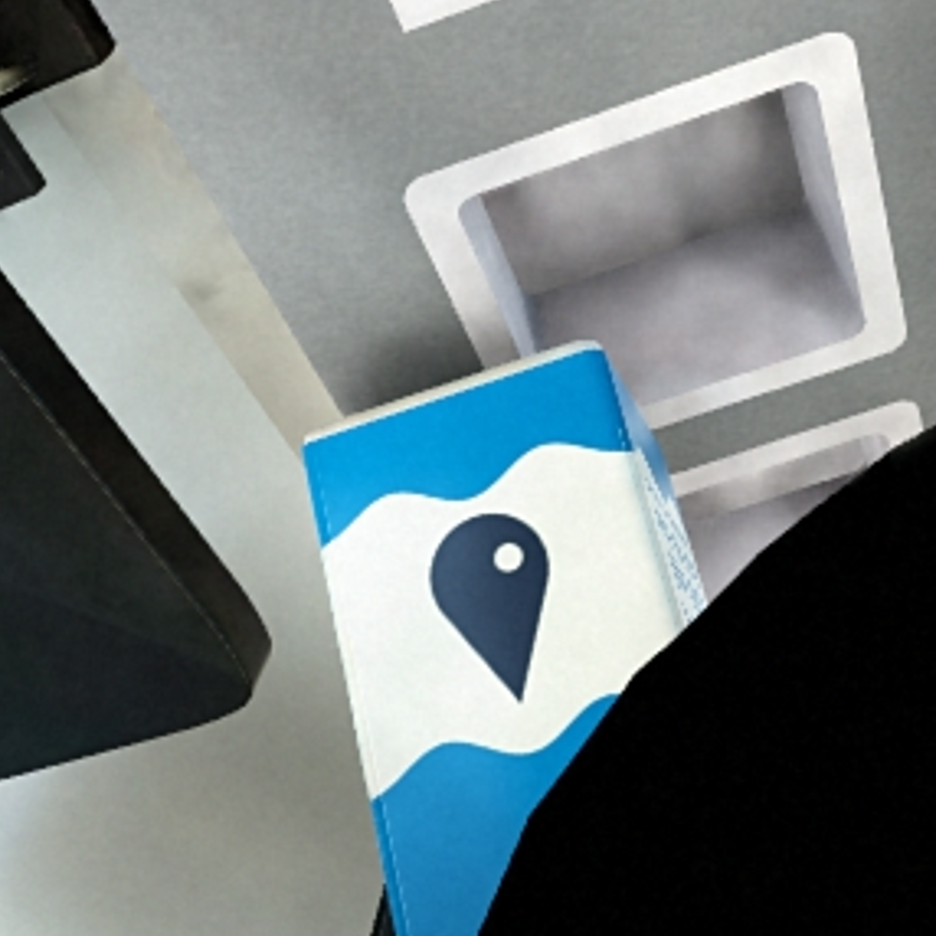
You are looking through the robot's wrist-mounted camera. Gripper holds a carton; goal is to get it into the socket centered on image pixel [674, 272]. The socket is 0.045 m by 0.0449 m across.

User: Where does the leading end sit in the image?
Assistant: (487, 432)
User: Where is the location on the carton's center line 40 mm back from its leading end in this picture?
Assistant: (560, 726)
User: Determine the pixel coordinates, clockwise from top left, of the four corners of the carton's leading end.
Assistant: (295, 427), (591, 325), (653, 435), (402, 519)
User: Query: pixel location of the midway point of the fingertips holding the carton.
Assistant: (604, 876)
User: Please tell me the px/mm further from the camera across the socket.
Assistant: 5.7
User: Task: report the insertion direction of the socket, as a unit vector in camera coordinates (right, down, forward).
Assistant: [-0.16, -0.70, 0.70]
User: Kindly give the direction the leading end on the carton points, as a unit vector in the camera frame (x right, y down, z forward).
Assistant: [-0.23, -0.87, 0.44]
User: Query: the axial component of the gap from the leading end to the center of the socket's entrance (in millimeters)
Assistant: 6.3 mm
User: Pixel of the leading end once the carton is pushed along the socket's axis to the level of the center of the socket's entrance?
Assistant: (480, 398)
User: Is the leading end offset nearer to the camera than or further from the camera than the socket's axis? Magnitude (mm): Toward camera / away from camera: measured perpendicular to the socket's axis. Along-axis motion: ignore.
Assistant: further, 13.1 mm
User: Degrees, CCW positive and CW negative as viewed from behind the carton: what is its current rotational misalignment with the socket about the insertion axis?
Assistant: 2°
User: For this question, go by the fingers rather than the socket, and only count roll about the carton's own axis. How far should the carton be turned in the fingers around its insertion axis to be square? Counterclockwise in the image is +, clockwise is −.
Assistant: -2°
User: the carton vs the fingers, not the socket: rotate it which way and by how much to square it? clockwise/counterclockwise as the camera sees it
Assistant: clockwise, 2°
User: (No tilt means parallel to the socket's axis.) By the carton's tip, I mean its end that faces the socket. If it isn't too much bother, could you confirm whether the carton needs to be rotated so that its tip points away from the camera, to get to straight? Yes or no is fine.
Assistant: Yes
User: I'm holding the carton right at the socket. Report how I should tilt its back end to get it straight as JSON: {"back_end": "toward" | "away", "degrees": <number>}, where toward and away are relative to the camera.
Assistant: {"back_end": "toward", "degrees": 19}
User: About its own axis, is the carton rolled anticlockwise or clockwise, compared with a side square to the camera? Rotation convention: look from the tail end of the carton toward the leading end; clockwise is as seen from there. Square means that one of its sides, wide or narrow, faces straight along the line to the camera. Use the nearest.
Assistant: anticlockwise
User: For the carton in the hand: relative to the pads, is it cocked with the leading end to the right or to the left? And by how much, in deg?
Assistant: right, 1 degree
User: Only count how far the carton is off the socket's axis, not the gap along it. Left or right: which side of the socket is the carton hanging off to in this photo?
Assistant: left
